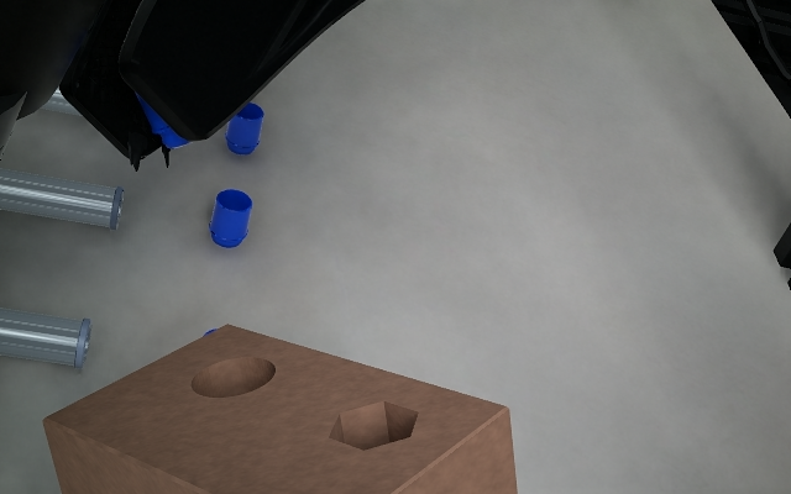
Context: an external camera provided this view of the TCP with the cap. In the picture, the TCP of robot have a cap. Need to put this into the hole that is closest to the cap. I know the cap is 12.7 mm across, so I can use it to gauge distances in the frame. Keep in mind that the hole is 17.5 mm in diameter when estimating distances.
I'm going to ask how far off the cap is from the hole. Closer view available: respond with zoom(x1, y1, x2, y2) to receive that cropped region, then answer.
zoom(30, 40, 430, 440)
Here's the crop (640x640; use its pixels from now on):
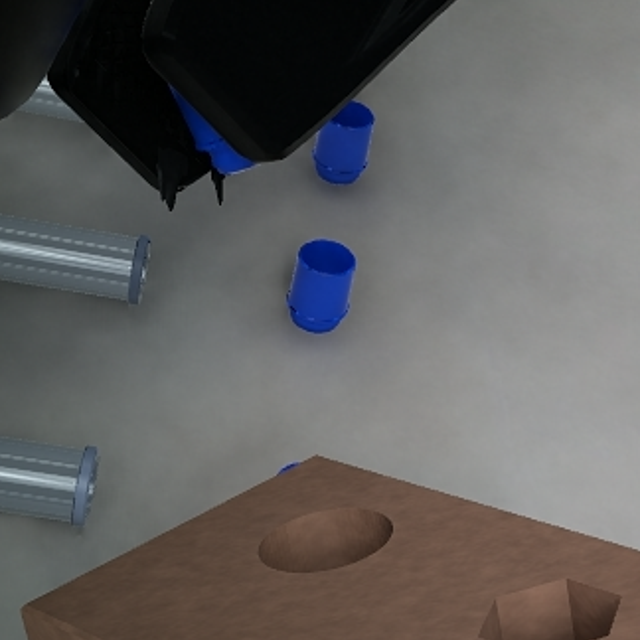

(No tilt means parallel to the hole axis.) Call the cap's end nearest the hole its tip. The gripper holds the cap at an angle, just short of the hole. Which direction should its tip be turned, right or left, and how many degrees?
Left, 15 degrees

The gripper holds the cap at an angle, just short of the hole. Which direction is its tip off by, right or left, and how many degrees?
Right, 15 degrees

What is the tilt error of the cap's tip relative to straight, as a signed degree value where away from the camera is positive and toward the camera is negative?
-4°

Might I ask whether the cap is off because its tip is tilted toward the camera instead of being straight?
Yes

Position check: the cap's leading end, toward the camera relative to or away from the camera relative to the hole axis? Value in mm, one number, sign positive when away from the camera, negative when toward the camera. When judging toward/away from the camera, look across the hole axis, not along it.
8.4

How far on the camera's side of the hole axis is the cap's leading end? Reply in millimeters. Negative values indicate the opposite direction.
-8.4

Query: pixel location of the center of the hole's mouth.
(325, 539)

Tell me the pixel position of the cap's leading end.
(258, 158)

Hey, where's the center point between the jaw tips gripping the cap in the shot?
(161, 102)

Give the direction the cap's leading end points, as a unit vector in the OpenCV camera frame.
[0.38, 0.87, 0.32]

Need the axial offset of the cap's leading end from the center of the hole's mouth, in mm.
48.8

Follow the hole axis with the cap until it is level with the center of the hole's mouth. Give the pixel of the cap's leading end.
(327, 510)
